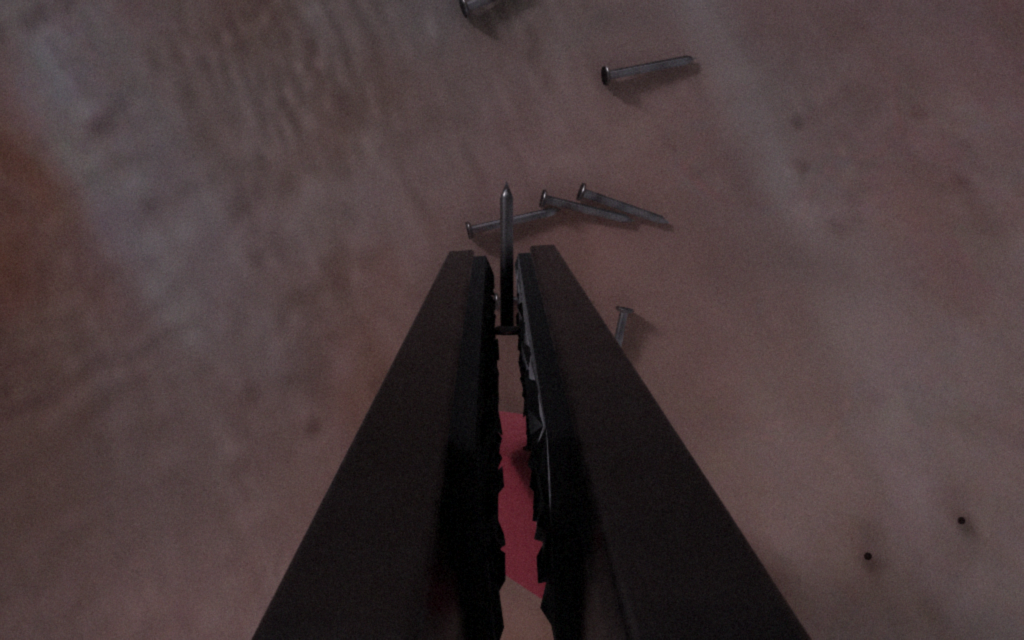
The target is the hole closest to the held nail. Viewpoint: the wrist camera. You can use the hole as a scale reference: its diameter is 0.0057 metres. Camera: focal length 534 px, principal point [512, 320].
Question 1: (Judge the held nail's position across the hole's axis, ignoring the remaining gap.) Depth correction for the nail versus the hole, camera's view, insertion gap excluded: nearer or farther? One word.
farther

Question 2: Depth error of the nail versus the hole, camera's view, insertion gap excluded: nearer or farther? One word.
nearer

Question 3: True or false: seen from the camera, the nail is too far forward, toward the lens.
True

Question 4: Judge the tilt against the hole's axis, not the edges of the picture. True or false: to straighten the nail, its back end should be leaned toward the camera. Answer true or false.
false

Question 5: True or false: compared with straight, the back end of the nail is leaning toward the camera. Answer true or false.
true

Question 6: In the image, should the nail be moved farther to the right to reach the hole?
Yes

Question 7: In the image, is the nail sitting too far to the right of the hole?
No

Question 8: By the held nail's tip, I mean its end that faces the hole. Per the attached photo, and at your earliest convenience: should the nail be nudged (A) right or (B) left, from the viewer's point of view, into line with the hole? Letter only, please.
A

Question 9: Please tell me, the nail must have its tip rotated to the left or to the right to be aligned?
To the right.

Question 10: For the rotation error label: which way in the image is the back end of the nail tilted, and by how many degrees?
Right, 8°

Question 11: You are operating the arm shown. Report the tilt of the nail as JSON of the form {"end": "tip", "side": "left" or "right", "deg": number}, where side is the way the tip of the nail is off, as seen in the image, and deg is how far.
{"end": "tip", "side": "left", "deg": 8}
